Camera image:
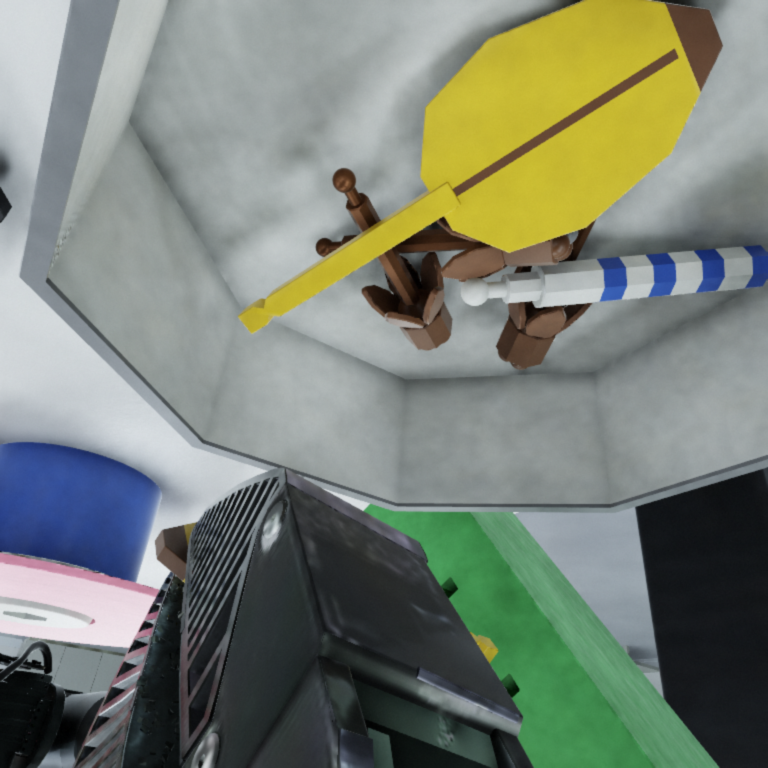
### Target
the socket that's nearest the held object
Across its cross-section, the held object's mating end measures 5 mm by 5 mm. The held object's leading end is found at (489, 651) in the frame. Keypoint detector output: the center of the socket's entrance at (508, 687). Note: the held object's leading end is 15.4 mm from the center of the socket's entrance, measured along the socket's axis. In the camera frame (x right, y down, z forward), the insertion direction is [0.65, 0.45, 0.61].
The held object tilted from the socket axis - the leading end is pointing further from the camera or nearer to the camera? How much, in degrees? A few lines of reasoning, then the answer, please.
Leading end at (489, 651)
50 mm back along its center line: (354, 607)
If it were straight, that would be at (371, 613)
The difference has a component of 18.6 px further from the camera
At about 3.06 px/mm, that's 18.6 / 3.06 = 6.1 mm
Its tail end leans asin(6.1 / 50) = 7° that way, so its leading end points nearer to the camera
Answer: 7° nearer

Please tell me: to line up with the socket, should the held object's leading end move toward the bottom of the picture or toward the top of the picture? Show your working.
Leading end at (489, 651), socket at (508, 687)
Gap along the axis ≈ 15.4 mm
Pushed straight in, it lands at (517, 660)
Its miss has a component of 29.1 px toward the top of the picture
Scale that way ≈ 3.69 px/mm
Offset = 29.1 / 3.69 = 7.9 mm
Answer: down

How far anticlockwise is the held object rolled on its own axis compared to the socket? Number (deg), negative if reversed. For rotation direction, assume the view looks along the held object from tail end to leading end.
8

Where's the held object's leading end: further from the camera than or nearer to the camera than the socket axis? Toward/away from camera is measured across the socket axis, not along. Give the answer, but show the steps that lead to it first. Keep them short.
Leading end at (489, 651), socket at (508, 687)
Gap along the axis ≈ 15.4 mm
Pushed straight in, it lands at (517, 660)
Its miss has a component of 4.9 px nearer to the camera
Scale that way ≈ 3.06 px/mm
Offset = 4.9 / 3.06 = 1.6 mm
Answer: nearer

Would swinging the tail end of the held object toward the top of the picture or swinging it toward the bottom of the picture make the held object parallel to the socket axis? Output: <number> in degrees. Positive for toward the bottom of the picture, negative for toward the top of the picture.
0
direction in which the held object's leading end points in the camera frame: [0.73, 0.44, 0.52]
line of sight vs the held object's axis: 40°
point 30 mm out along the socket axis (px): (448, 672)
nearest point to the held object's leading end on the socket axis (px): (479, 680)
